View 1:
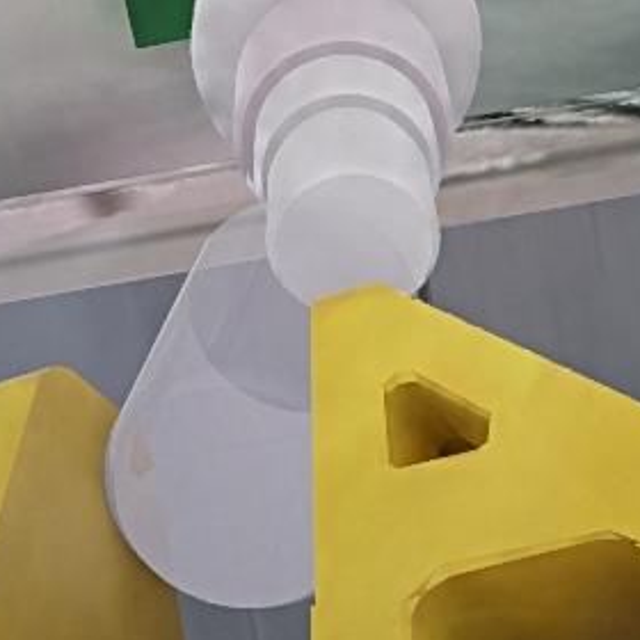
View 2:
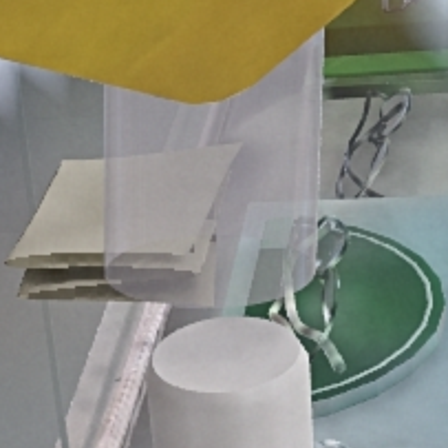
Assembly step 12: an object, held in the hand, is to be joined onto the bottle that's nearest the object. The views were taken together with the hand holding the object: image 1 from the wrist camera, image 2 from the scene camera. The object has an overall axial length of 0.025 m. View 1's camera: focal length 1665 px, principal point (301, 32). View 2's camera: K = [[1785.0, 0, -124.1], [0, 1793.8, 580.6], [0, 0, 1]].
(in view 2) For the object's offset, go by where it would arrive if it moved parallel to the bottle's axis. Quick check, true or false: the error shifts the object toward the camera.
False

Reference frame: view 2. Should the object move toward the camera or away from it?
toward

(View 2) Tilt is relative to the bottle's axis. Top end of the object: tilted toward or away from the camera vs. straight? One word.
away

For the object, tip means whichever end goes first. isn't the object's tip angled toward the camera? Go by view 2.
yes

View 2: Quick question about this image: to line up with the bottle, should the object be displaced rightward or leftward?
It should be displaced rightward.

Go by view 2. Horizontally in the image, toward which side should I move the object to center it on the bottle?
The right.

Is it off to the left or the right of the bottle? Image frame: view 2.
left

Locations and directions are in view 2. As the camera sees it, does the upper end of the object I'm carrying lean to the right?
Yes

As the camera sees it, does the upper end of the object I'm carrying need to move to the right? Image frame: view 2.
No
